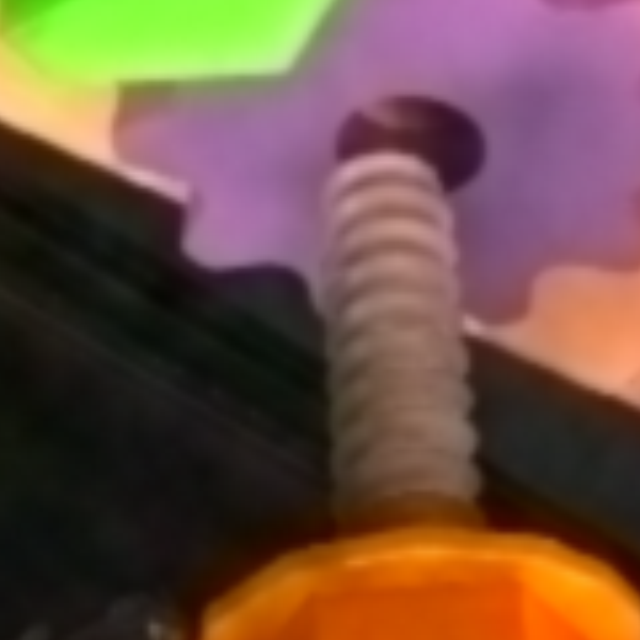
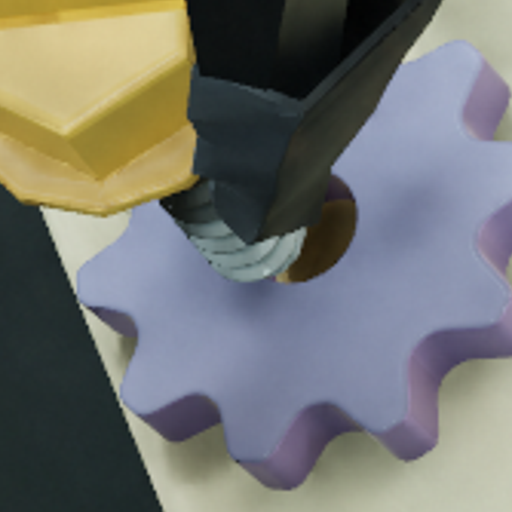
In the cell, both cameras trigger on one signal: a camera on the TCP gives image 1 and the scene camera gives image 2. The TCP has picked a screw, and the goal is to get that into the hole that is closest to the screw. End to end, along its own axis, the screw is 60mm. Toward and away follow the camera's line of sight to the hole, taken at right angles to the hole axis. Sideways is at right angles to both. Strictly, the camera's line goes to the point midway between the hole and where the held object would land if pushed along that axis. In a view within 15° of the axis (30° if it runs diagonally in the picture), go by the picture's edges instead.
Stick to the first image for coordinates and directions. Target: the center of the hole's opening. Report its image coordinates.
(410, 150)
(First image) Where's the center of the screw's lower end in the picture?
(380, 190)
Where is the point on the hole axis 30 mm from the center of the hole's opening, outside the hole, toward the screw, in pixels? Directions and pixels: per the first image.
(392, 430)
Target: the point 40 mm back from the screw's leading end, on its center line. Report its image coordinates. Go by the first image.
(408, 571)
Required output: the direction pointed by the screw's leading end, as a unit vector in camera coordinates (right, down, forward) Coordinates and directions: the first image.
[-0.04, -0.73, 0.68]
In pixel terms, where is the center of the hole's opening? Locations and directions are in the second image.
(299, 225)
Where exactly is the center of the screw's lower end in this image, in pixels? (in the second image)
(257, 235)
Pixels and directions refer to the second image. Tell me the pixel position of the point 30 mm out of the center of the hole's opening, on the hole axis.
(180, 110)
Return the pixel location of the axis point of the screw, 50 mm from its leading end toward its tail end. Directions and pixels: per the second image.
(102, 39)
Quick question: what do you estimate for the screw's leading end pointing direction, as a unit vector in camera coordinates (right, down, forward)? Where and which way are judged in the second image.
[0.32, 0.42, 0.85]
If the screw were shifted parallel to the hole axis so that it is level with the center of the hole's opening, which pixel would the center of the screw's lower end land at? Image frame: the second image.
(265, 242)
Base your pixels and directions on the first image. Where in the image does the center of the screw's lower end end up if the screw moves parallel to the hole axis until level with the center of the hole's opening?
(381, 174)
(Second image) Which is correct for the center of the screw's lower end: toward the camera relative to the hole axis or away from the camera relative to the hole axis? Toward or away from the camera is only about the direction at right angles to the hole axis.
away
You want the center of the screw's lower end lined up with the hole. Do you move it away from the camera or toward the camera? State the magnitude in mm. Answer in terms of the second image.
toward, 1.7 mm
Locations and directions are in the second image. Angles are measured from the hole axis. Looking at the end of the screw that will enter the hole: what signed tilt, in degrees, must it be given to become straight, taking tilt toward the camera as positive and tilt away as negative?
5.5°
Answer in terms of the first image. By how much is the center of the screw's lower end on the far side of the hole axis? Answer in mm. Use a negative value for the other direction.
3.4
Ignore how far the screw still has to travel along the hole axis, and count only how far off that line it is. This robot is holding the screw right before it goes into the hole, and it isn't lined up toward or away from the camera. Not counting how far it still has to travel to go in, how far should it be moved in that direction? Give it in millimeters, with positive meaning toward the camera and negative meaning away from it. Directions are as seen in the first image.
+3.4 mm
